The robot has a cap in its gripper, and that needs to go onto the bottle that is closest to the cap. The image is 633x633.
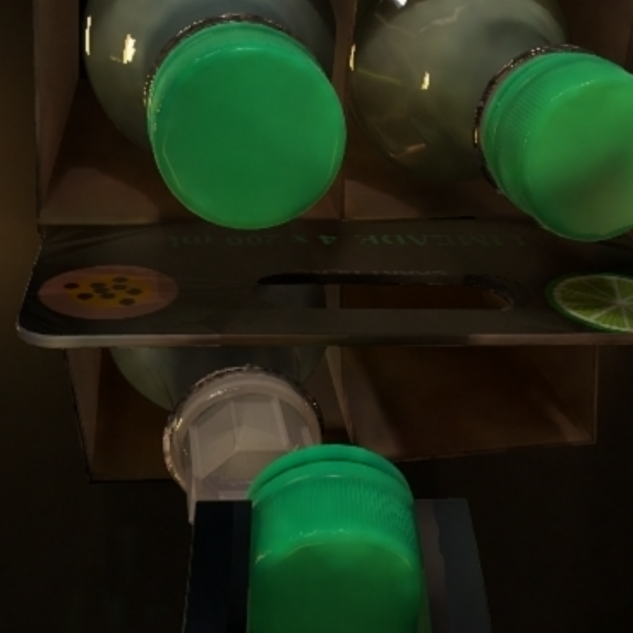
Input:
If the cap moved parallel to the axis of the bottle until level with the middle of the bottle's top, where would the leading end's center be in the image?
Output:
(317, 477)
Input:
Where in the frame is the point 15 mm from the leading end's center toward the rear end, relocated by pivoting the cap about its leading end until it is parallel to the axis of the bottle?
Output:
(347, 579)
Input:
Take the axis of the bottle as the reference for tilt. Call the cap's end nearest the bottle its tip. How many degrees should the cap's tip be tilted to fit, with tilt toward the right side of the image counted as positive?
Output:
-8.1°
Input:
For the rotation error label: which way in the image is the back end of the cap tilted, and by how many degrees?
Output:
Left, 8.1°
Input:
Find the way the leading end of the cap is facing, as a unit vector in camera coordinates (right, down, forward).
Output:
[-0.12, -0.45, 0.88]
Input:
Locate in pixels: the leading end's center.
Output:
(328, 512)
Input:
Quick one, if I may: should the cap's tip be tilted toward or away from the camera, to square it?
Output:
Away
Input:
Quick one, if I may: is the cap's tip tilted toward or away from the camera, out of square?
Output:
Toward
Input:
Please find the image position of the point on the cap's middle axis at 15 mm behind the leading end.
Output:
(333, 589)
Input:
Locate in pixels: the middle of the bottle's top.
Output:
(256, 498)
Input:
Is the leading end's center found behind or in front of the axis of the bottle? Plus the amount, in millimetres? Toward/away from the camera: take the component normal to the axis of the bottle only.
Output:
In front, 0.6 mm
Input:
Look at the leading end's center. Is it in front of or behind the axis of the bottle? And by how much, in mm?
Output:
In front, 0.6 mm
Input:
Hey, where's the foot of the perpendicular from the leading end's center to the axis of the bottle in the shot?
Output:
(263, 534)
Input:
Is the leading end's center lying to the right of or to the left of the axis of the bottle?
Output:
Right
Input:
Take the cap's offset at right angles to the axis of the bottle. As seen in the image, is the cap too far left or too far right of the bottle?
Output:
Too far right
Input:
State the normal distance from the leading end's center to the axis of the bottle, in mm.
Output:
9.8 mm
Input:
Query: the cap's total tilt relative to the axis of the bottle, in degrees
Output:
9.2 deg
